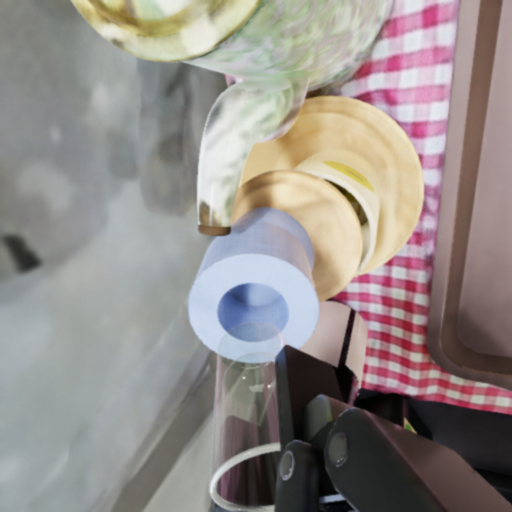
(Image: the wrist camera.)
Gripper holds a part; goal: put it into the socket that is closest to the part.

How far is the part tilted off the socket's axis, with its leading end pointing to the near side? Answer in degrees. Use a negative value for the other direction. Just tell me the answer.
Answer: 5

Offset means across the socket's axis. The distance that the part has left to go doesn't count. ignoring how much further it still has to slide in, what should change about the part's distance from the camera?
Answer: make it closer

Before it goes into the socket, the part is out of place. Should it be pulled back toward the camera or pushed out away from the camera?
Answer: Pulled back

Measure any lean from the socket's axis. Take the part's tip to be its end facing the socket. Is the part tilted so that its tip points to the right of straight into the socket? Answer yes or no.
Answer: no

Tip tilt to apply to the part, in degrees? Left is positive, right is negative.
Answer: -10°
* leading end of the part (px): (251, 345)
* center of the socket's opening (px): (253, 313)
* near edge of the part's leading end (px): (253, 320)
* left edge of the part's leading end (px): (218, 347)
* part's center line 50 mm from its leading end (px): (271, 462)
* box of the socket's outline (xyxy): [217, 283, 288, 342]
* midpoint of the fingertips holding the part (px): (273, 394)
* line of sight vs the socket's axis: 36 degrees
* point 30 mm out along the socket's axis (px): (250, 356)
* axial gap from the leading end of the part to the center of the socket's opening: 2.02 cm
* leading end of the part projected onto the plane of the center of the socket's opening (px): (253, 318)
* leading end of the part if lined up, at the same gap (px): (251, 340)
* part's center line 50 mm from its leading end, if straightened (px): (244, 455)
